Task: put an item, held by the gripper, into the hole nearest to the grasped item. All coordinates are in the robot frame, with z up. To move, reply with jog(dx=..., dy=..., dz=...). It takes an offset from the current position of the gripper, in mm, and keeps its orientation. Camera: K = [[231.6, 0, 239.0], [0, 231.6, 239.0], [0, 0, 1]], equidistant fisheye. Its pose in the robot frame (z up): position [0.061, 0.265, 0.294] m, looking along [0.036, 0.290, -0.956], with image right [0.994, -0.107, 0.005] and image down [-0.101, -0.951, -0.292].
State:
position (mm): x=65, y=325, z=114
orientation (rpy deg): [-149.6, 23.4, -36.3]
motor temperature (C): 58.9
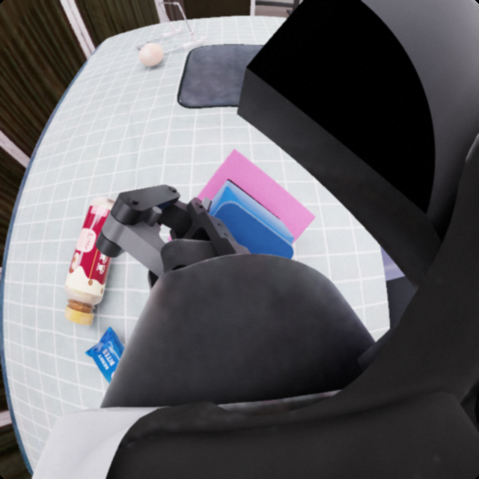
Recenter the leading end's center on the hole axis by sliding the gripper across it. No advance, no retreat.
jog(dx=1, dy=-3, dz=-2)

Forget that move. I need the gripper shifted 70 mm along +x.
jog(dx=70, dy=0, dz=0)

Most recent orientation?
[-149.6, 23.4, -36.3]
